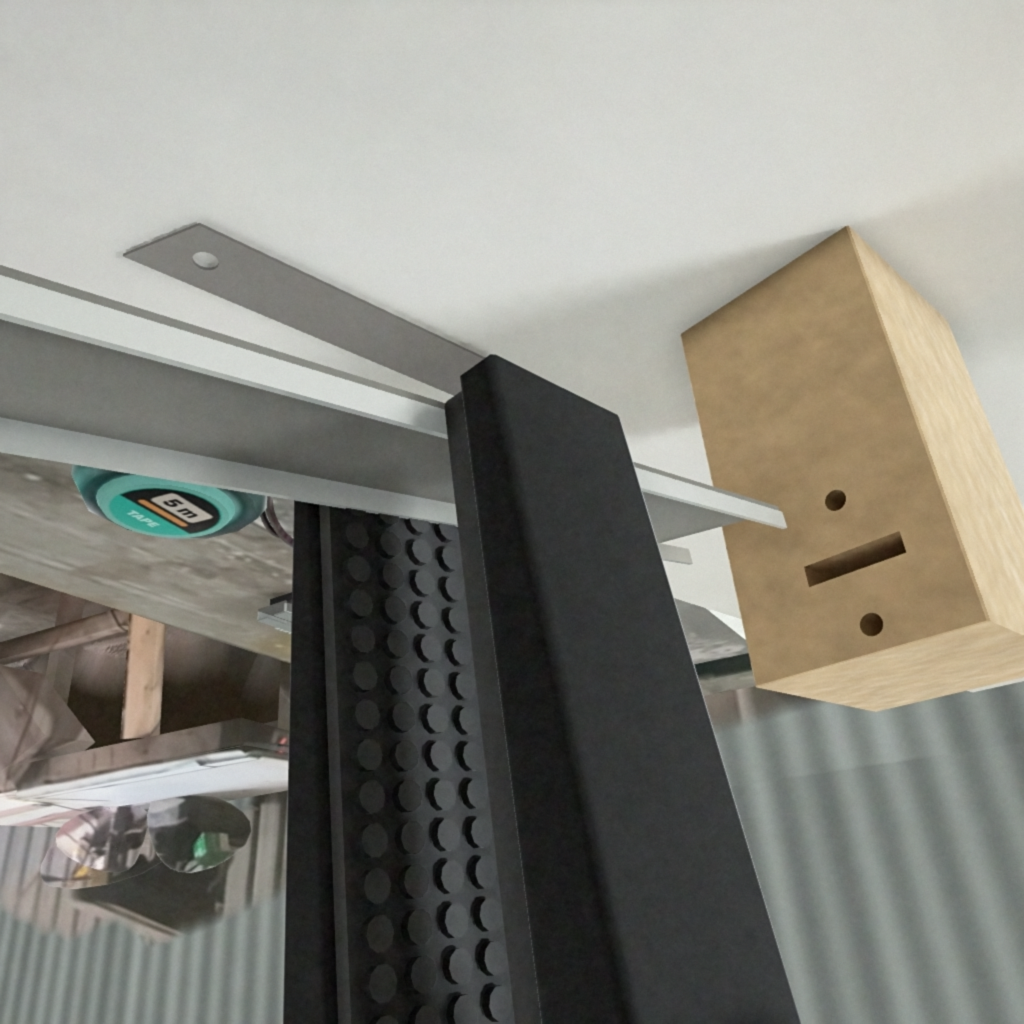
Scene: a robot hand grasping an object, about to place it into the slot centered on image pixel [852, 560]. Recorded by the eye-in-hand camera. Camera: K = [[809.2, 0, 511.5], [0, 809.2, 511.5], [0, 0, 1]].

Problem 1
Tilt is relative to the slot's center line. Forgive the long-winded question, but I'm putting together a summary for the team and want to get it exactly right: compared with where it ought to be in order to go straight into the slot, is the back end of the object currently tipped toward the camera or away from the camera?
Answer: Toward
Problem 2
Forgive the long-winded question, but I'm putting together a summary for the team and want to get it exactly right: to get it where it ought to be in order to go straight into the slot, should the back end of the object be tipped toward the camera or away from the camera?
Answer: Away
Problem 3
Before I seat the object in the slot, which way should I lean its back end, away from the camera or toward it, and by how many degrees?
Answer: Away from the camera, by 8.7 degrees.
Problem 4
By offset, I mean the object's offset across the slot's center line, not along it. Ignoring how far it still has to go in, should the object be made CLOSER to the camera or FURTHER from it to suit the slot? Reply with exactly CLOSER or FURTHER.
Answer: CLOSER
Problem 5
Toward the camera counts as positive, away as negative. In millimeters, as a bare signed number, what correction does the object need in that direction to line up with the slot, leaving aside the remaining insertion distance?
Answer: 4.2
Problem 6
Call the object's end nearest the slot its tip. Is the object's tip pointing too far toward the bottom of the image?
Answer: No
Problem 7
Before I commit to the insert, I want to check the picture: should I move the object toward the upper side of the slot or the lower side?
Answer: Move it toward the upper side in the picture.
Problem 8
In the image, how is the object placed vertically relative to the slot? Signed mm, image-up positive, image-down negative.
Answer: -4.6 mm
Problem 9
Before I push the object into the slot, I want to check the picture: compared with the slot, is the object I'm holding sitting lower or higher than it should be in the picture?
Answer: lower
